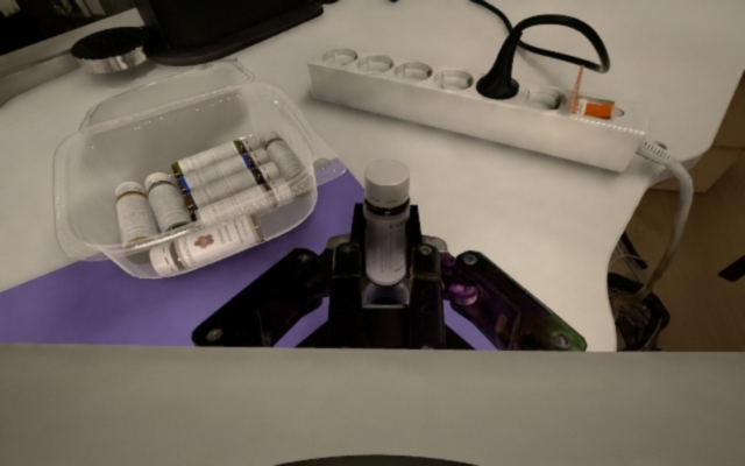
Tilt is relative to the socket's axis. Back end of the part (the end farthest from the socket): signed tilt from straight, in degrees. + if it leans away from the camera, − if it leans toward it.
6°
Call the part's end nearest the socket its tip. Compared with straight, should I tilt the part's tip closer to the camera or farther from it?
Farther from the camera.
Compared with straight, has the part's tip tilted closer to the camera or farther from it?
Closer to the camera.
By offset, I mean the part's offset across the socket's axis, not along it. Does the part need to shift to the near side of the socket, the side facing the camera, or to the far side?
near
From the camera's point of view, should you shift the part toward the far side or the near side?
The near side
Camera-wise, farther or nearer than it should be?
Farther
